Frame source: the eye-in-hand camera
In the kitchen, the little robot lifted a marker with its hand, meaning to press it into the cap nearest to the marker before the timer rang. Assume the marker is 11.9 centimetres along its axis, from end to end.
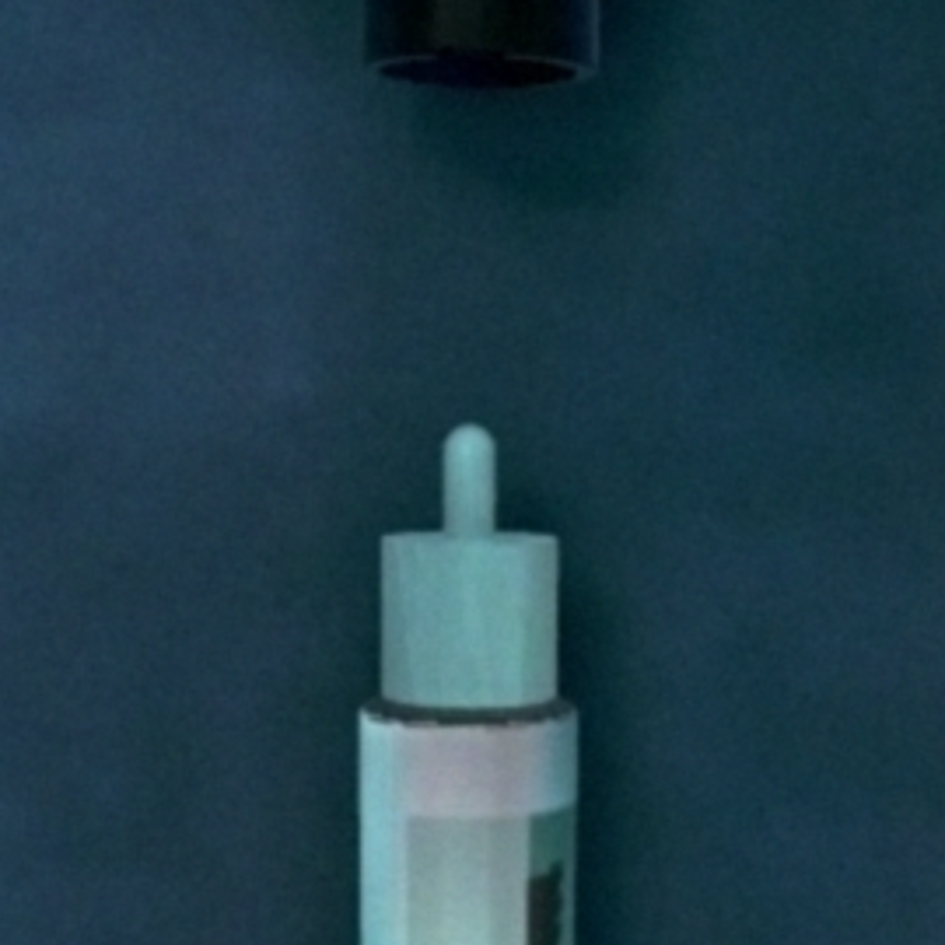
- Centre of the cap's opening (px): (478,72)
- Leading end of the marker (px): (470,424)
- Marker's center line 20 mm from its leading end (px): (469,706)
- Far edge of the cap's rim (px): (478,86)
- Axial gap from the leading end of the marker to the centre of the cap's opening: 23 mm
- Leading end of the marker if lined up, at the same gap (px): (475,424)
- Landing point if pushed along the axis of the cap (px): (473,68)
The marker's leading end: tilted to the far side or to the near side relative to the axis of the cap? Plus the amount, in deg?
0 degrees
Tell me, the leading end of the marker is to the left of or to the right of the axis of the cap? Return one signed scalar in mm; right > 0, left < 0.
0
